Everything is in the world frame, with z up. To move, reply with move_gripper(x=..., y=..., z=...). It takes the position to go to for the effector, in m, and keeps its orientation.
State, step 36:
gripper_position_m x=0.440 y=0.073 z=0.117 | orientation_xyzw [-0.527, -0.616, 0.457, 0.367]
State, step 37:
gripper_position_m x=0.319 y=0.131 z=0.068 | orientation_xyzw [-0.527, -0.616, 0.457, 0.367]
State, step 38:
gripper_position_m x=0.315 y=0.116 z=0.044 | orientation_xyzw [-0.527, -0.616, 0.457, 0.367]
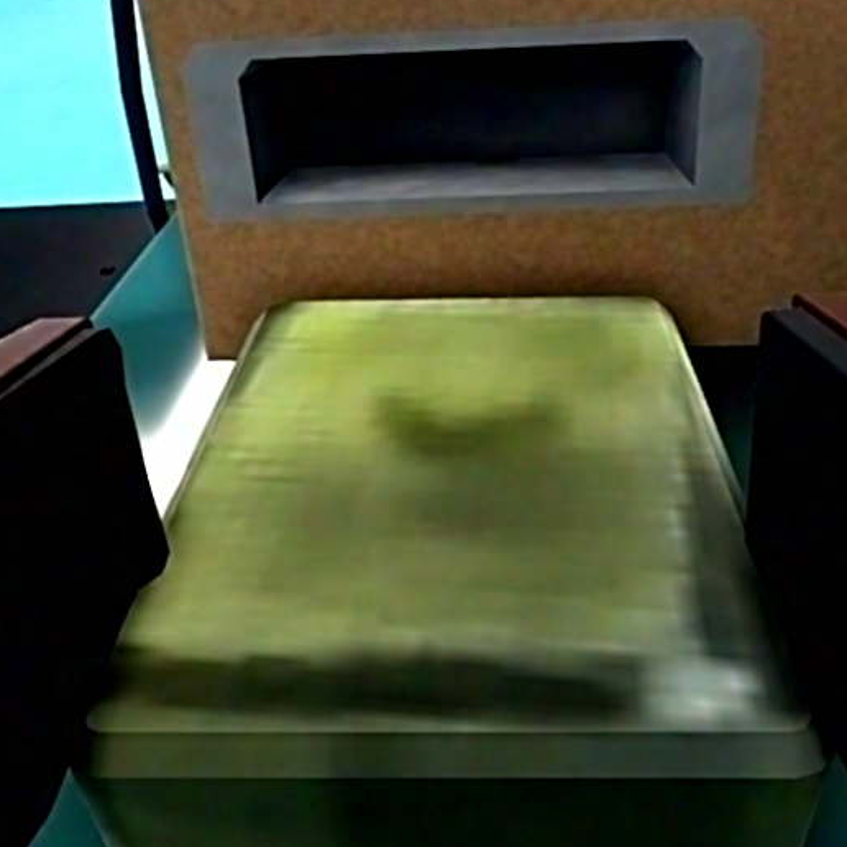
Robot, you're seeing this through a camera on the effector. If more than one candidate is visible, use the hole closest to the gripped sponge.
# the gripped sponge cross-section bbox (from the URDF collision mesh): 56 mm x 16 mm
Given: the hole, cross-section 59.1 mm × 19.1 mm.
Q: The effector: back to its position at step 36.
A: move_gripper(x=0.440, y=0.073, z=0.117)
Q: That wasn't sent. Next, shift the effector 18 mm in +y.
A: move_gripper(x=0.315, y=0.134, z=0.044)
